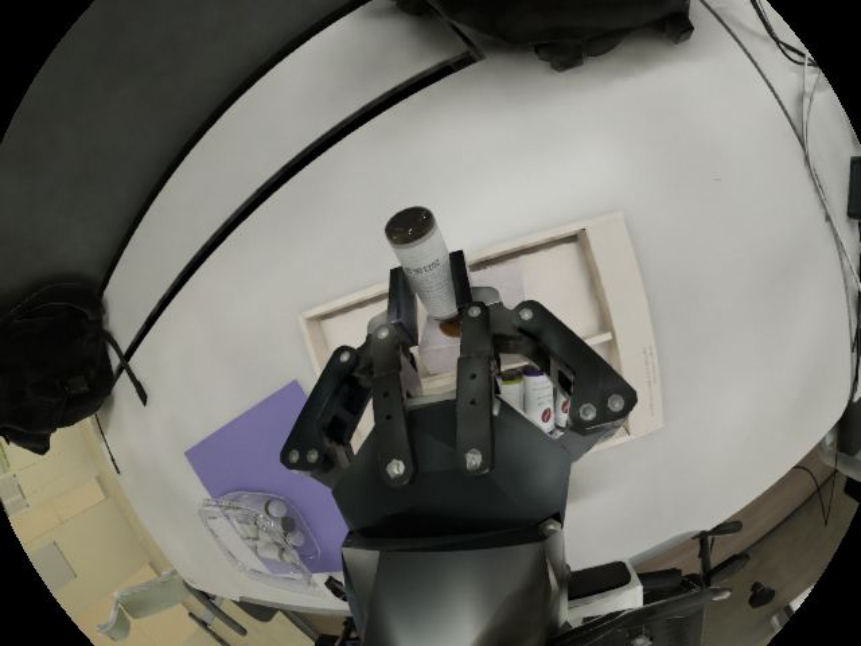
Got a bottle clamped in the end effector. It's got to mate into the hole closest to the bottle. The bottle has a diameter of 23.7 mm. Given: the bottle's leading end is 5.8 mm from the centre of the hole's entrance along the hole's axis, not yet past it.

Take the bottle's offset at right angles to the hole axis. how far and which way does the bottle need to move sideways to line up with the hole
6.8 mm right
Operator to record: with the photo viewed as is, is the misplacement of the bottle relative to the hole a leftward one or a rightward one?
Leftward
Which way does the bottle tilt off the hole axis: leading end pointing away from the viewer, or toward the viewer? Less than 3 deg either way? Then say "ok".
away
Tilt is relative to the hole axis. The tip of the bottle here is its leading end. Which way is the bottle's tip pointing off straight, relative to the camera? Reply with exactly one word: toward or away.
away
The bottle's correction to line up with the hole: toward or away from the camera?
Toward
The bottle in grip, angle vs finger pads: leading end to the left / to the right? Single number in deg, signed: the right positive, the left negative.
0
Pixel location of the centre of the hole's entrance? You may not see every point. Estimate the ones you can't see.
(464, 317)
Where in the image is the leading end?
(450, 312)
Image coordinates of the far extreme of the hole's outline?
(458, 304)
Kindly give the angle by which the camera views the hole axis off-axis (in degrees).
52
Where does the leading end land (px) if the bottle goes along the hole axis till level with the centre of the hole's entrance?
(453, 319)
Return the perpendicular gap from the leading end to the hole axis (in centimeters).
0.73
